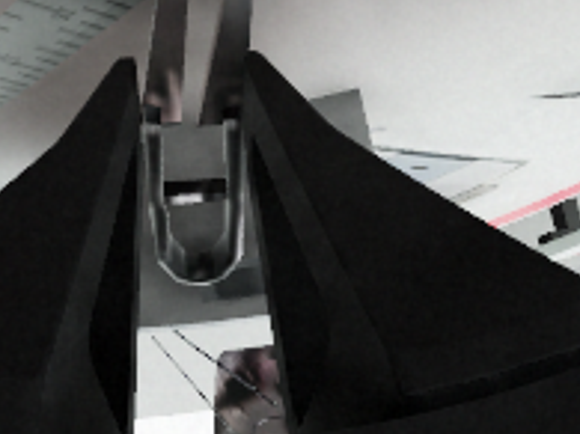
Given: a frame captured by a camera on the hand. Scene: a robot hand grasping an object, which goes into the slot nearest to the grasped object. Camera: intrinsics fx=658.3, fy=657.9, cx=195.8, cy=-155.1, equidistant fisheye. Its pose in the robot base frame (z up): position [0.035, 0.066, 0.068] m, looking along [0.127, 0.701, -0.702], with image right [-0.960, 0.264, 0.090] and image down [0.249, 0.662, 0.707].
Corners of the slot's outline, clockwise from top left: (198, 265), (280, 253), (285, 291), (201, 302)
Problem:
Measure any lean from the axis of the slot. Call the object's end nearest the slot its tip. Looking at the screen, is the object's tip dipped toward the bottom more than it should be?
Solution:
Yes
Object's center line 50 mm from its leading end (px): (199, 159)
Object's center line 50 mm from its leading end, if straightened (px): (128, 244)
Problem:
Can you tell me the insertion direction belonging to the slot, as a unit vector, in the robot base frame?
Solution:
[0.00, 1.00, 0.00]
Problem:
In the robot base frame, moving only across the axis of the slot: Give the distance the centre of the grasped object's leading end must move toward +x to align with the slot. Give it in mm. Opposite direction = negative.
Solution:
-9.5
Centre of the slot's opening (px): (241, 278)
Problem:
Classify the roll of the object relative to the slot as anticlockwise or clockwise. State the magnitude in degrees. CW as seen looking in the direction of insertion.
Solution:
Anticlockwise, 1 degree
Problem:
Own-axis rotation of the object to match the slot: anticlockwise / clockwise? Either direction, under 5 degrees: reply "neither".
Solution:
neither
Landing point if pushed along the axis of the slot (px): (203, 273)
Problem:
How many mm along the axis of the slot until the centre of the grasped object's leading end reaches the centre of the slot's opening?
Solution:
Can't tell exactly from nearly end-on: probably 0 to 14 mm. A side view would settle it.
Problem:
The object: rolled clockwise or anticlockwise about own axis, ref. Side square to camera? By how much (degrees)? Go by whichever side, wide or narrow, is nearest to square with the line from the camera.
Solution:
Anticlockwise, 3 degrees
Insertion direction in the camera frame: [0.26, 0.66, 0.70]
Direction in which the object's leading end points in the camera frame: [0.00, 0.90, 0.43]
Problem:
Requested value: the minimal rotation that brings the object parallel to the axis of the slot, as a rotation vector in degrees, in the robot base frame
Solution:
[-20, 0, 16]
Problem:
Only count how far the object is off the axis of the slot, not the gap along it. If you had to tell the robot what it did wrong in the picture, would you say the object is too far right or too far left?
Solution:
I'd say it's too far left.
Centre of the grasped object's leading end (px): (199, 272)
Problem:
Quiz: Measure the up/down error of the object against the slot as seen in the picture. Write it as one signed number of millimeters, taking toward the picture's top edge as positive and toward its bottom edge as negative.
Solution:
+1.8 mm
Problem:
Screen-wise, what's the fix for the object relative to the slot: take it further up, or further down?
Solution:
Take it further down on the screen.
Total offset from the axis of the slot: 9.9 mm
